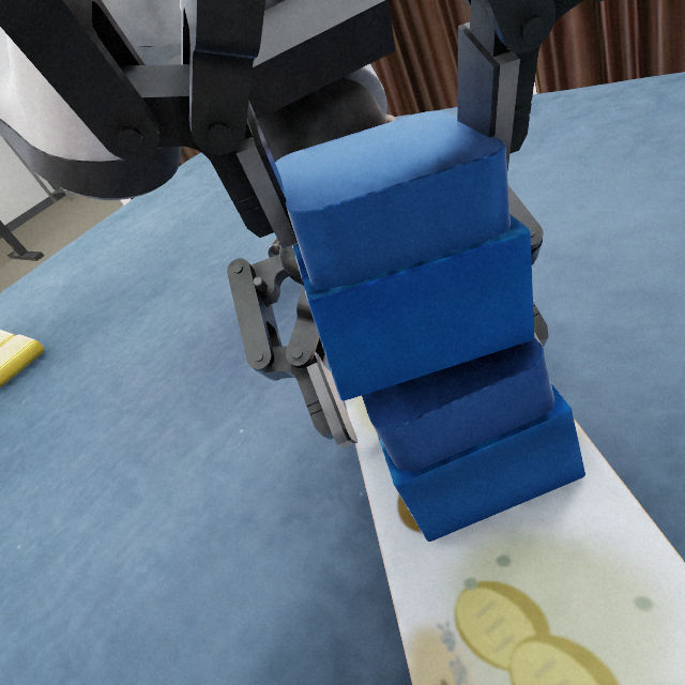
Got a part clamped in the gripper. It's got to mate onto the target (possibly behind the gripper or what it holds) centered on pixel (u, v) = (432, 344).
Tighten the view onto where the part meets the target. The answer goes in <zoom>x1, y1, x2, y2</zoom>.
<zoom>270, 90, 670, 490</zoom>
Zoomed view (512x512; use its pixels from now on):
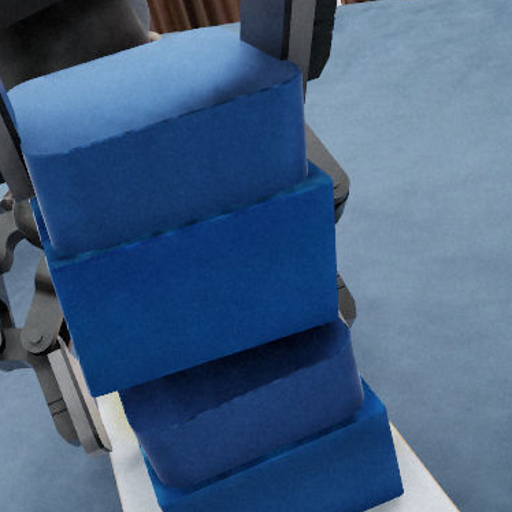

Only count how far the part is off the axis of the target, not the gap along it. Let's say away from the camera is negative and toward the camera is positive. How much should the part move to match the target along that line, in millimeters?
+9.5 mm

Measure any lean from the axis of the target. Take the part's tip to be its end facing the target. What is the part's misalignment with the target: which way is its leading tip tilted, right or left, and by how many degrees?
Left, 9 degrees

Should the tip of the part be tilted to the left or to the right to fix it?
The tip should be tilted to the right.

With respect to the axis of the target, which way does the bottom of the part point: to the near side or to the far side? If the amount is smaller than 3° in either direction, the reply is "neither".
neither

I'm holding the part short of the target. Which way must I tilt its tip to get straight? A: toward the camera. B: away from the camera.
B

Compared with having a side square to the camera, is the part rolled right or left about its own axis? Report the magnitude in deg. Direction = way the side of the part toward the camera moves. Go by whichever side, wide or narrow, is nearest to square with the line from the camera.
right, 11°
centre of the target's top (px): [207, 325]
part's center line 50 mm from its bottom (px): [142, 121]
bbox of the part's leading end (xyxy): [54, 212, 342, 399]
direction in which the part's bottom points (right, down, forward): [0.24, 0.79, 0.57]
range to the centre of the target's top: 18.6 cm
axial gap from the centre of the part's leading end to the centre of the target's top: 0.0073 m
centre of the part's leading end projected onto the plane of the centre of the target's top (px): [186, 311]
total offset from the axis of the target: 0.0103 m
